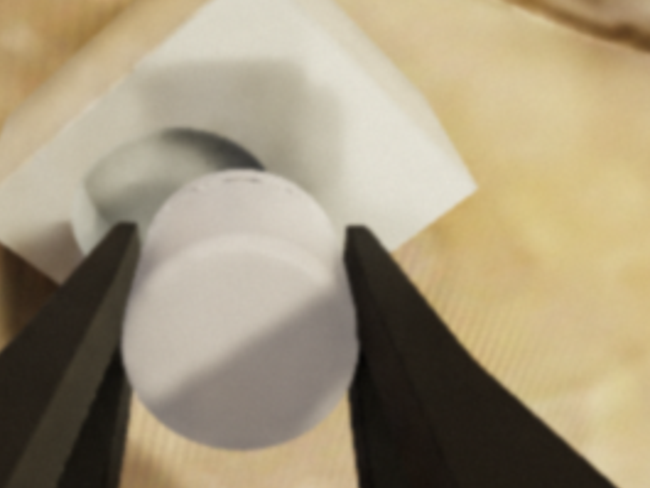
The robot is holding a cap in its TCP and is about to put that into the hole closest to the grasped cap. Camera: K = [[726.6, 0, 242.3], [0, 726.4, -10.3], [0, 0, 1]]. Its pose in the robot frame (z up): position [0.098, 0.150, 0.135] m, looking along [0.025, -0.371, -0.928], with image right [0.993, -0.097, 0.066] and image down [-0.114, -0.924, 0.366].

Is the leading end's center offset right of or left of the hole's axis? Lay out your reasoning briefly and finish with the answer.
Leading end at [241, 260], hole at [176, 216]
Gap along the axis ≈ 11.9 mm
Pushed straight in, it lands at [236, 211]
Its miss has a component of 60.9 px right
Scale that way ≈ 5.85 px/mm
Offset = 60.9 / 5.85 = 10.4 mm
So: right
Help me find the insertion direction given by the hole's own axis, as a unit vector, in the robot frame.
[0.00, 0.00, -1.00]
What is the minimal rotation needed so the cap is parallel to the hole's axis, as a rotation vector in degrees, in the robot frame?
[12, 3, 0]
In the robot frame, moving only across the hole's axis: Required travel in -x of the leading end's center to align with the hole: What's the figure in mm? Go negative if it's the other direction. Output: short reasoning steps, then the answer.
Move right ≈ -10.4 mm, along [1.00, -0.09, 0.00]
Move away from the camera ≈ 0.4 mm, along [-0.09, -1.00, 0.00]
x: -10.4 × 1.0 + 0.4 × -0.09 = -10.4 mm
So: 10.4
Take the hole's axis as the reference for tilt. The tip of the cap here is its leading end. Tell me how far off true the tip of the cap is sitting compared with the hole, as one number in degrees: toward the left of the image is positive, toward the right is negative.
-4°
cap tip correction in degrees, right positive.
-4
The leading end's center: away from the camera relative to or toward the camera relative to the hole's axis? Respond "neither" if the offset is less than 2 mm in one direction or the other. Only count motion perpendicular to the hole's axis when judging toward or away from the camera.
neither
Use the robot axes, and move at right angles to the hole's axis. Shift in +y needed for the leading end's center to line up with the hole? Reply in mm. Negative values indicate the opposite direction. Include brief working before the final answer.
Move right ≈ -10.4 mm, along [1.00, -0.09, 0.00]
Move away from the camera ≈ 0.4 mm, along [-0.09, -1.00, 0.00]
y: -10.4 × -0.09 + 0.4 × -1.0 = 0.5 mm
So: 0.5
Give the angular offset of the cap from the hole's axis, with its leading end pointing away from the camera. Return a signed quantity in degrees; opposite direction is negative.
12
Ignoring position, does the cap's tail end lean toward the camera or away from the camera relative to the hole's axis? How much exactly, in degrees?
12° toward
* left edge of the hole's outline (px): [71, 221]
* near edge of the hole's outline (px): [171, 127]
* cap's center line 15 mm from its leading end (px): [240, 319]
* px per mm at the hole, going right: 5.9
